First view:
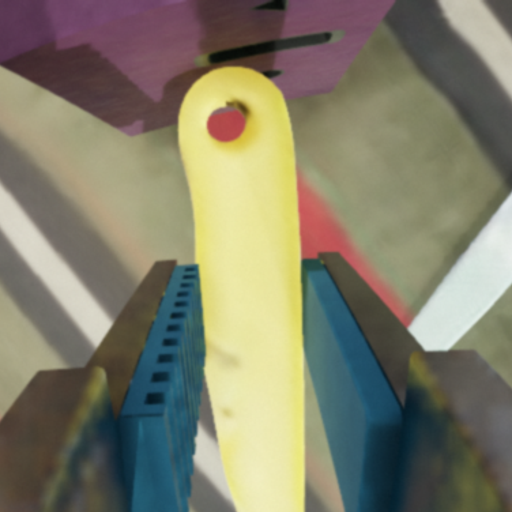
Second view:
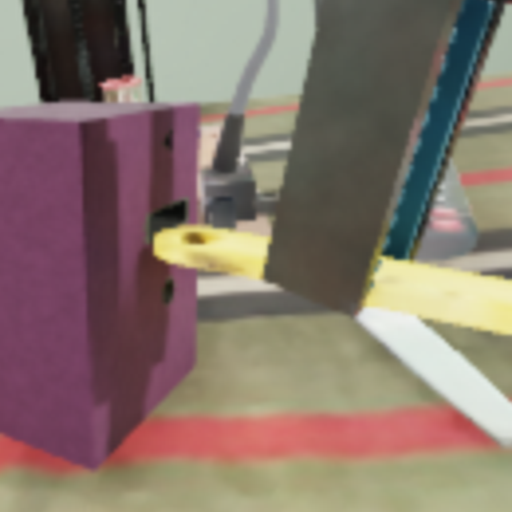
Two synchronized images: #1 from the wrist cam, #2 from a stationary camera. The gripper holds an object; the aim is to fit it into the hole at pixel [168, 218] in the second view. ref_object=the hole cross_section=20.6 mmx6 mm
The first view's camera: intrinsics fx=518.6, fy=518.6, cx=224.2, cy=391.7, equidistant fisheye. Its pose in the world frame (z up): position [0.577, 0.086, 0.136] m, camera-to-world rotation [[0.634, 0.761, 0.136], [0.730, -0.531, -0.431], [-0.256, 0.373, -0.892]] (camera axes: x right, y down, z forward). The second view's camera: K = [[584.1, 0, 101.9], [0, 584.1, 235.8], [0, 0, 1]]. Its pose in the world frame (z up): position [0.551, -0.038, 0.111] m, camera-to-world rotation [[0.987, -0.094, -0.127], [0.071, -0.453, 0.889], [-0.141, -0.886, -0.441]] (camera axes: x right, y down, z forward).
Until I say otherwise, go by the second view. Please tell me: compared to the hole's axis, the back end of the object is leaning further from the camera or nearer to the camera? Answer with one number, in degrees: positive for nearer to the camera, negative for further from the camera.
+7
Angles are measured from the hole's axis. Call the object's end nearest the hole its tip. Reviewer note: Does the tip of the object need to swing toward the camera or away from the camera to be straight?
The tip needs to swing 7° toward the camera.
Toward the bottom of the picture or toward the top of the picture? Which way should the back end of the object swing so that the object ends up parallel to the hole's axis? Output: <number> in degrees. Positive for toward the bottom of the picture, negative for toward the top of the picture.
-2
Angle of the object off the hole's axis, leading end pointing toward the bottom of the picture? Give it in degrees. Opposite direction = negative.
-2
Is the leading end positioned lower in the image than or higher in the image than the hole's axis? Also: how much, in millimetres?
5 mm lower
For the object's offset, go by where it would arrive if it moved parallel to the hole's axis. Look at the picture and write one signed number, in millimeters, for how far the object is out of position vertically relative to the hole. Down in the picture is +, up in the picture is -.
+5 mm
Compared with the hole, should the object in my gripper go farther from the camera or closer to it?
It should go farther from the camera.
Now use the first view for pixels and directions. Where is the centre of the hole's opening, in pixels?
x=269, y=46
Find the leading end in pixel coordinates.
x=228, y=68
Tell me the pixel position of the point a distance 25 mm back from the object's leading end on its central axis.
x=243, y=210
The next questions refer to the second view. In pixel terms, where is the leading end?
x=160, y=238
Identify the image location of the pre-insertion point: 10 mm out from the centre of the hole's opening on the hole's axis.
x=207, y=223
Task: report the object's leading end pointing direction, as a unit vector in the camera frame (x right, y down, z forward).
[-0.77, -0.16, 0.62]
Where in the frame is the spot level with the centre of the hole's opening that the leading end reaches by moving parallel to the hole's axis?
x=155, y=237
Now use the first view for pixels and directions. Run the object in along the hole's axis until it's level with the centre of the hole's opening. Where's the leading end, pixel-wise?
x=226, y=60
